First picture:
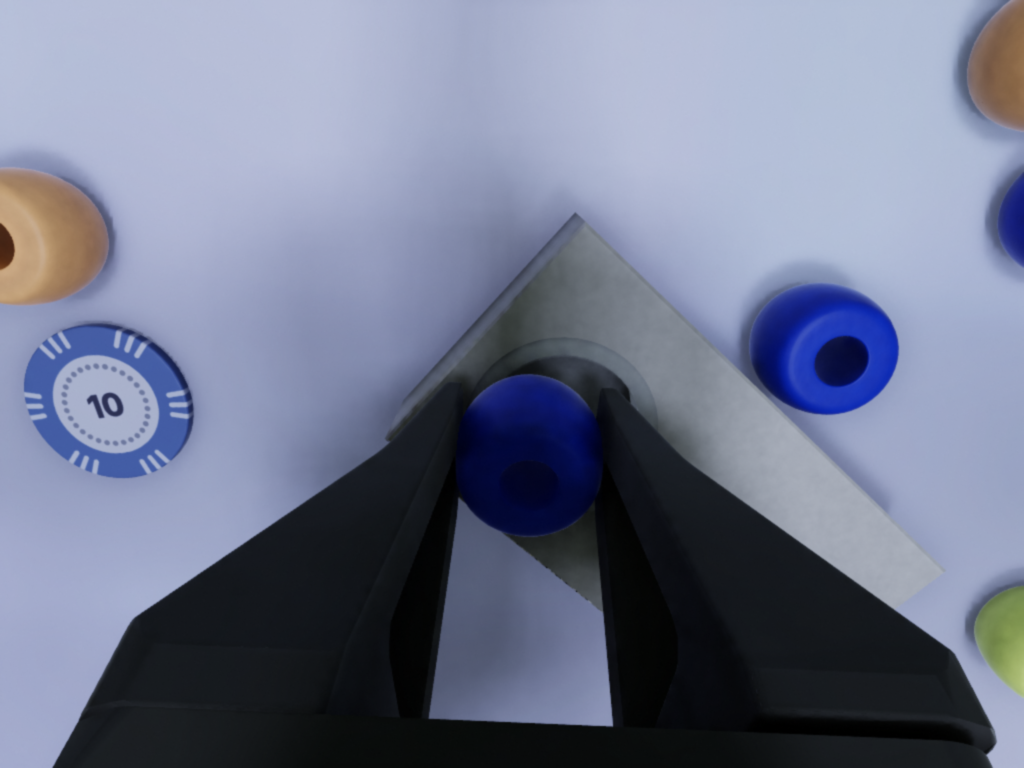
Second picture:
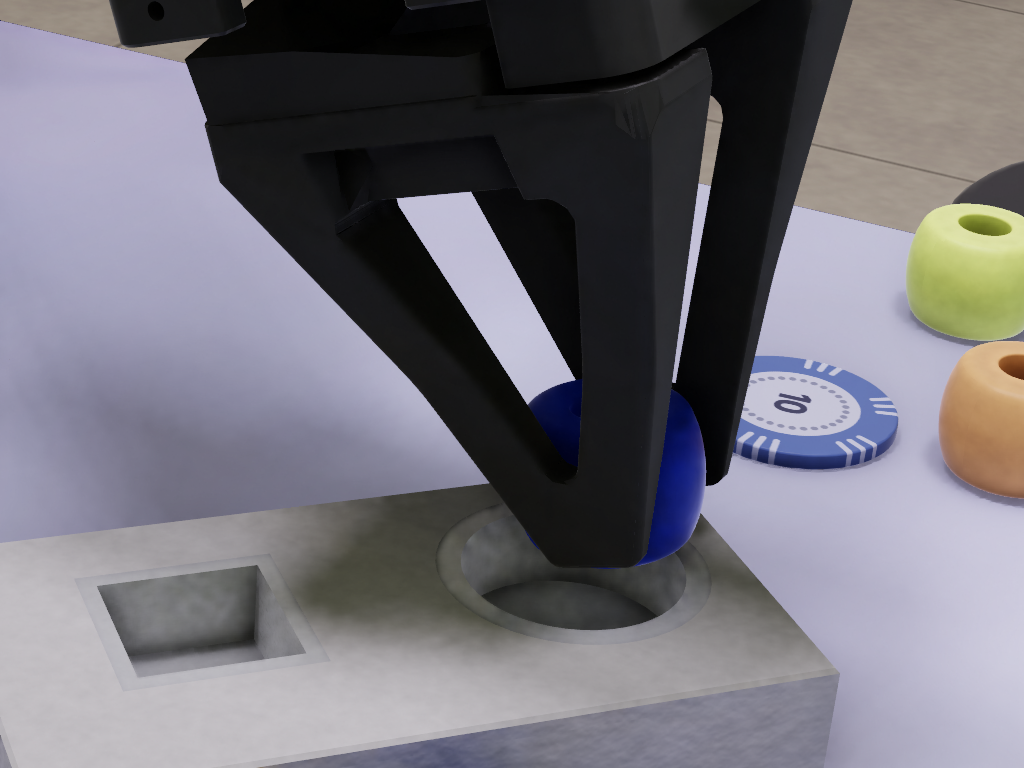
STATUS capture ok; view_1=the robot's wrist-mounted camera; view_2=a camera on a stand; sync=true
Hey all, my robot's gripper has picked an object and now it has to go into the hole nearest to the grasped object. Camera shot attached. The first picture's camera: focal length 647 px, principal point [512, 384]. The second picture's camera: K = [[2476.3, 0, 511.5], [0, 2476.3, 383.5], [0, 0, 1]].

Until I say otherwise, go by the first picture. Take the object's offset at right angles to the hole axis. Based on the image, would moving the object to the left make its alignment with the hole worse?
Yes
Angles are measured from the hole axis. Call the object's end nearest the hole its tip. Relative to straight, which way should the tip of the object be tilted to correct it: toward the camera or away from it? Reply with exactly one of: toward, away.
away
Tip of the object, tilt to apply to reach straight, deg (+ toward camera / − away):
-8°
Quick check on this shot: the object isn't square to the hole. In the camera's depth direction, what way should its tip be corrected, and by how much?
Away from the camera, 8°
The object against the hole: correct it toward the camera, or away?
away
